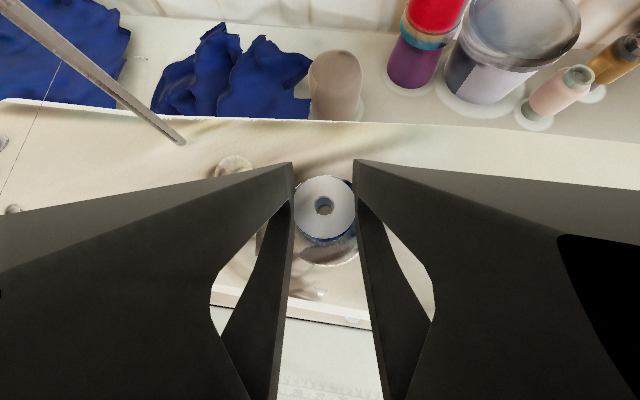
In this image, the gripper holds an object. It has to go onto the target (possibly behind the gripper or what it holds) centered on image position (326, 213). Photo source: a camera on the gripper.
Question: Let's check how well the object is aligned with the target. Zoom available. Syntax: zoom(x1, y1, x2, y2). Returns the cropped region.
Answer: zoom(260, 170, 360, 270)
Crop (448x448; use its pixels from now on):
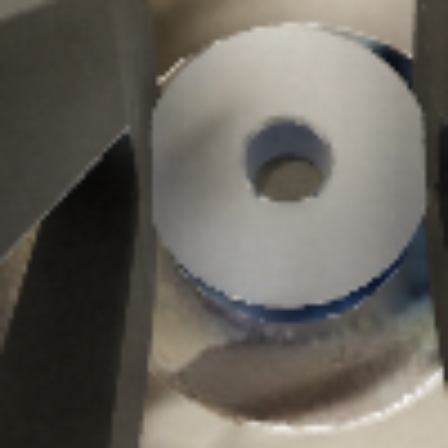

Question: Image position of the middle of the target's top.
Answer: (297, 195)

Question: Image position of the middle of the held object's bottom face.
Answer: (288, 190)

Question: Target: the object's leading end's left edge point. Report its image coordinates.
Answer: (156, 191)

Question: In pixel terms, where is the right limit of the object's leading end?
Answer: (421, 190)

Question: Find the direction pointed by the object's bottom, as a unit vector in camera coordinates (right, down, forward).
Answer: [0.04, 0.30, 0.95]

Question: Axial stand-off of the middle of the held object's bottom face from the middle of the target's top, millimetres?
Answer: Hard to tell when looking along the axis: roughly 0 to 4 mm. A side view would help.

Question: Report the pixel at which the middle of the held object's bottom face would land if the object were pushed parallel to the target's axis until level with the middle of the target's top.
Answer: (289, 193)

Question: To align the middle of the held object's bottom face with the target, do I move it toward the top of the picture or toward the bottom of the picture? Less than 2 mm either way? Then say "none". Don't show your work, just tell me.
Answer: none

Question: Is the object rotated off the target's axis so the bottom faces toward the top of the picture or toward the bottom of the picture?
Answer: down

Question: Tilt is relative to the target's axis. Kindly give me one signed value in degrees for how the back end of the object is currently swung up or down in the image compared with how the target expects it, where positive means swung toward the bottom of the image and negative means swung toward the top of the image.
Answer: -4°
